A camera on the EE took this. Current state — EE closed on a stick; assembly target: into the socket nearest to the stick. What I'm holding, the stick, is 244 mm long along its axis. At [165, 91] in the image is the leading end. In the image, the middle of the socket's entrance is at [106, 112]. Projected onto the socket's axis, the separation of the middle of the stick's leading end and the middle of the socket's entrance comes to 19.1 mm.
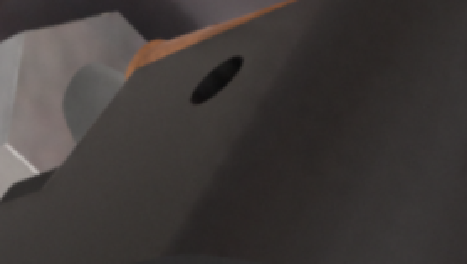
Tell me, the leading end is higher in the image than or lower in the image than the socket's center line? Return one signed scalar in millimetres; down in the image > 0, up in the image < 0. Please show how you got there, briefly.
Leading end at [165, 91], socket at [106, 112]
Gap along the axis ≈ 19.1 mm
Pushed straight in, it lands at [108, 113]
Its miss has a component of 1.4 px down in the image
Scale that way ≈ 4.9 px/mm
Offset = 1.4 / 4.9 = 0.3 mm
Answer: 0.3

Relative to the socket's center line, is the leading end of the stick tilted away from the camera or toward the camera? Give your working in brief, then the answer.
Leading end at [165, 91]
10 mm back along its center line: [193, 82]
If it were straight, that would be at [197, 78]
The difference has a component of 4.9 px toward the camera
At about 4.13 px/mm, that's 4.9 / 4.13 = 1.2 mm
Its tail end leans asin(1.2 / 10) = 7° that way, so its leading end points away from the camera
Answer: away

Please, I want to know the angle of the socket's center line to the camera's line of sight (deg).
36°

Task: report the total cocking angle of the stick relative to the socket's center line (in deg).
7°

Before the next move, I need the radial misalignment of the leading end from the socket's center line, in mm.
0.4 mm
